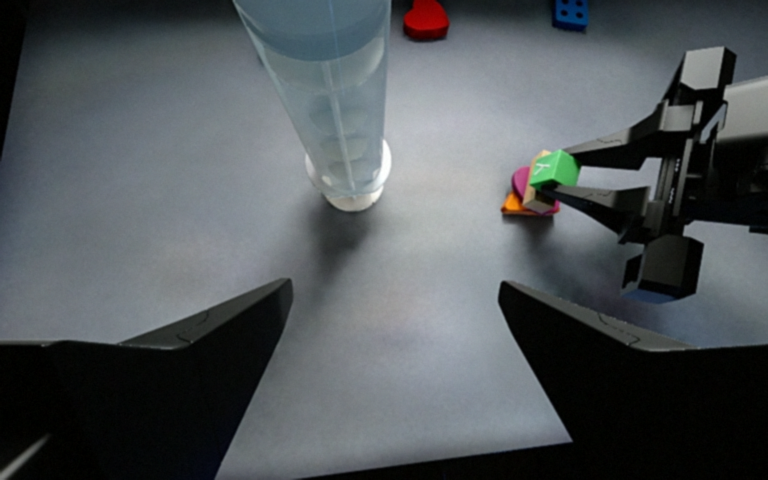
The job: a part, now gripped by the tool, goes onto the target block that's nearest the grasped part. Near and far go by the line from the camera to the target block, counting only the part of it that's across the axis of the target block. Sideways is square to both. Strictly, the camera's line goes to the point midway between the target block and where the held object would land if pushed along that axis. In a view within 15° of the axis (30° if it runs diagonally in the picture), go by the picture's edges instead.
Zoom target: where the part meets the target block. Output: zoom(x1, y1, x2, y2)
zoom(490, 100, 600, 210)
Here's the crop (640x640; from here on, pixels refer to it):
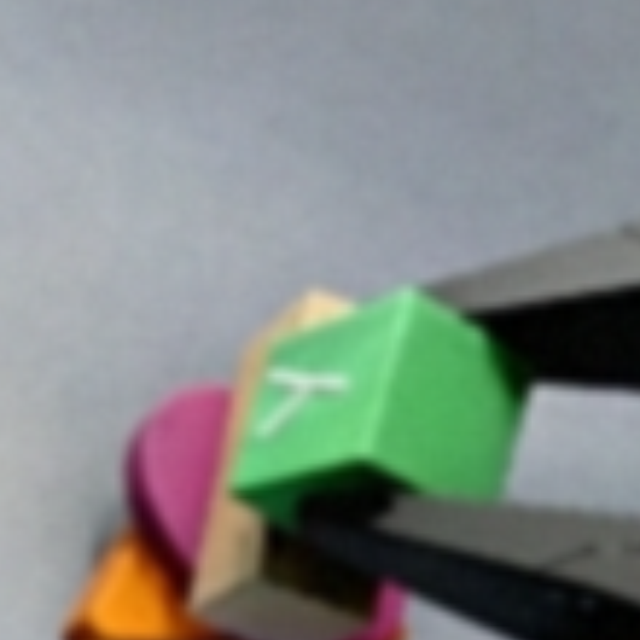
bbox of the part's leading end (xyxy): [221, 338, 391, 565]

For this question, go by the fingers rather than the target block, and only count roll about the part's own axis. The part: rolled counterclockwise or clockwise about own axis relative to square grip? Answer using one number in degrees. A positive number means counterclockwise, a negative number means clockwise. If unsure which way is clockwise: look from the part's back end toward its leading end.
-2
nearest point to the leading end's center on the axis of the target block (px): [379, 430]
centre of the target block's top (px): [345, 453]

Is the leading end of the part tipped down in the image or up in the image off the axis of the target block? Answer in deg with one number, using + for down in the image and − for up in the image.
-16

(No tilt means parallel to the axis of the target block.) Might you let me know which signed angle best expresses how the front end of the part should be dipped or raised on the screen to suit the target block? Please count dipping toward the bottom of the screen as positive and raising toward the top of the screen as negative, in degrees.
+16°
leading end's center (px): [308, 453]

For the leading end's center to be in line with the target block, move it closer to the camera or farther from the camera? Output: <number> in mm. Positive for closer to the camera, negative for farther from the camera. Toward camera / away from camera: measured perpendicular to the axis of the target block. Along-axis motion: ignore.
-13

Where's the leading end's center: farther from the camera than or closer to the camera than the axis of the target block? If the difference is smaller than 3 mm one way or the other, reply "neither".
closer

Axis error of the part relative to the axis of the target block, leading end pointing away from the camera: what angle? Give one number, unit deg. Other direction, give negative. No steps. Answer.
-7

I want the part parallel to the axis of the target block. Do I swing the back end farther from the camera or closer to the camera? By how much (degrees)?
closer, 7 degrees
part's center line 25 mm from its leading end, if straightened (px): [409, 384]
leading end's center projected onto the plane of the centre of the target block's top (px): [276, 475]
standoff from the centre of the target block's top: 9 mm
